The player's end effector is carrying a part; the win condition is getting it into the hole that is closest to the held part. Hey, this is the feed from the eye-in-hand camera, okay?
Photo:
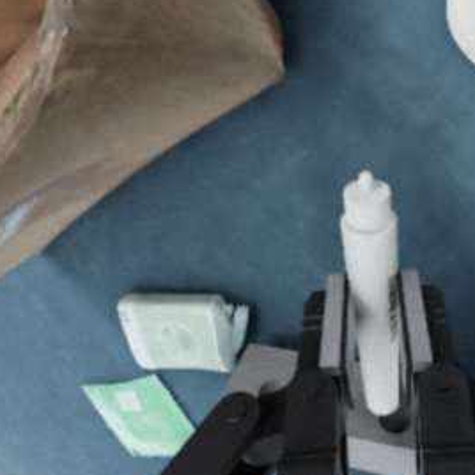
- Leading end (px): (382,401)
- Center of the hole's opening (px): (396,417)
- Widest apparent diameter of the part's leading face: 32 px
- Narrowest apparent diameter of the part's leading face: 28 px
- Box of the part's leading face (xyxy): [366, 387, 398, 415]
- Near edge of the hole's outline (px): (400,432)
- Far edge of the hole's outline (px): (391,403)
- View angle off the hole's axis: 28°
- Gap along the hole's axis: 9.7 mm
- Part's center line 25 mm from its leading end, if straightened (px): (373,372)
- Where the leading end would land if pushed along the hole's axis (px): (385,410)

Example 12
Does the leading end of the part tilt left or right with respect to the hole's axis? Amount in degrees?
5° left

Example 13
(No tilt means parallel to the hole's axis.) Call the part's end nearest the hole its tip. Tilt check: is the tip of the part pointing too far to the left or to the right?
left

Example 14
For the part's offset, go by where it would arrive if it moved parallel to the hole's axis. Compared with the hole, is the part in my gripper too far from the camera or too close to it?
It's too far from the camera.

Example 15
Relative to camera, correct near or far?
Near

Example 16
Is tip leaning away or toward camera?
away

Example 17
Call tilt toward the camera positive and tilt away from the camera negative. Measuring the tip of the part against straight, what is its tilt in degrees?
-4°
